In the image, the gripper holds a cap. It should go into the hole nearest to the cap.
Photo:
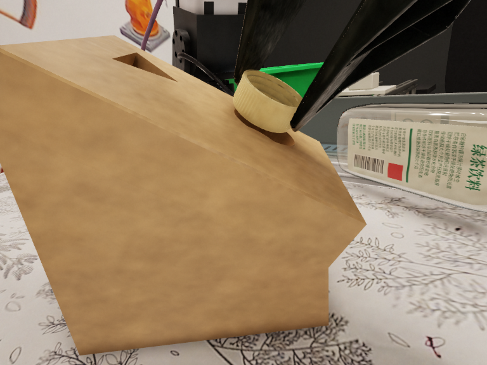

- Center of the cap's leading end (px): (261, 114)
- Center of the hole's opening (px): (264, 126)
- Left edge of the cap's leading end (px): (233, 98)
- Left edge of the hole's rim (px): (234, 109)
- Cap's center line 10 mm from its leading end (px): (271, 95)
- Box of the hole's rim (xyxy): [234, 108, 294, 145]
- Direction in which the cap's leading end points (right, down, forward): [-0.42, 0.70, 0.58]
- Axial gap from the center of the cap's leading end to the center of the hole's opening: 4.0 mm
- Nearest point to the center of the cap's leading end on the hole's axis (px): (269, 118)
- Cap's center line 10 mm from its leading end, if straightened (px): (272, 94)
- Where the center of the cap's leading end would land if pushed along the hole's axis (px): (257, 121)

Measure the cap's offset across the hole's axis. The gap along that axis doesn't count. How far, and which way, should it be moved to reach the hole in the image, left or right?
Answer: 4.2 mm right

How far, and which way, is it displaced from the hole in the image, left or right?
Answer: 4.2 mm left

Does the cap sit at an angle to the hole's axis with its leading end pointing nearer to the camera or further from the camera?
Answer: Further

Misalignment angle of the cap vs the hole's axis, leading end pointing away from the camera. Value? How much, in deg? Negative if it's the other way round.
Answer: 10
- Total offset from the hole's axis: 4.2 mm
